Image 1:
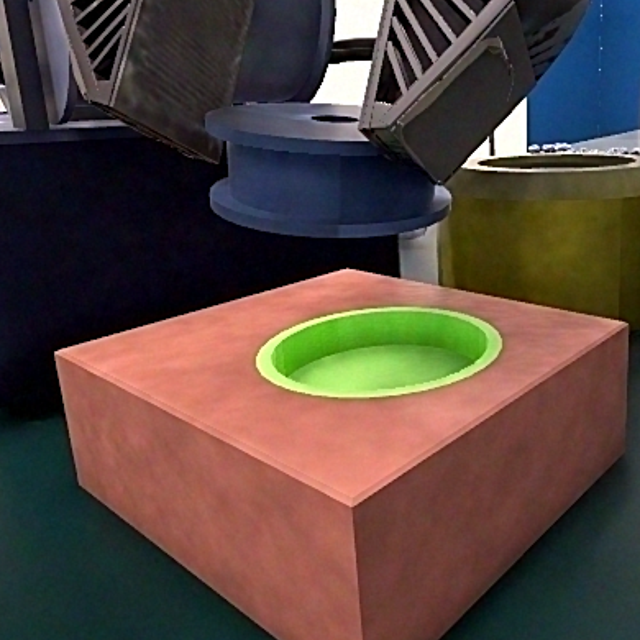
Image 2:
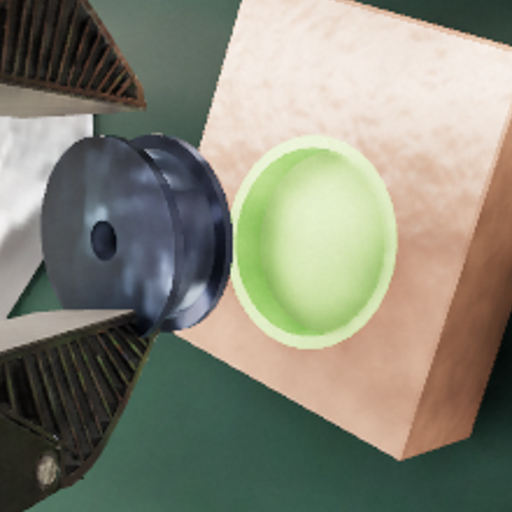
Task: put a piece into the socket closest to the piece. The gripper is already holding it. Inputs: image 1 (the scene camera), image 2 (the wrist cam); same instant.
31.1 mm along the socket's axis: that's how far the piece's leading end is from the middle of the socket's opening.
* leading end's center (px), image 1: [335, 201]
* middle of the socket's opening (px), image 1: [381, 344]
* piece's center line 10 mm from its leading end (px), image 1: [335, 144]
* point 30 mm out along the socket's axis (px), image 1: [372, 197]
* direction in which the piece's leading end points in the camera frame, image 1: [-0.07, 0.94, 0.34]
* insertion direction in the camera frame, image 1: [0.03, 0.97, 0.24]
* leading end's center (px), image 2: [163, 233]
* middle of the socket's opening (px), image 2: [307, 241]
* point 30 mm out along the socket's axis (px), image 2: [212, 238]
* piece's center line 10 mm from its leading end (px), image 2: [122, 238]
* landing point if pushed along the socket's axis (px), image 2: [266, 236]
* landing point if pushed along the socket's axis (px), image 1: [347, 367]
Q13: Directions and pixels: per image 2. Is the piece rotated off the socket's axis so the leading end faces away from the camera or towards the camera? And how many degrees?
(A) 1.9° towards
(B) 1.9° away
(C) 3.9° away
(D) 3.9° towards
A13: D
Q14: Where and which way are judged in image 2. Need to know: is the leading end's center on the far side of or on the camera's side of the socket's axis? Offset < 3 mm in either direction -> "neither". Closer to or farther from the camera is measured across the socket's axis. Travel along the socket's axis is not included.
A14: far side
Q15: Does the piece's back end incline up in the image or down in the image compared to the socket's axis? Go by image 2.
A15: down
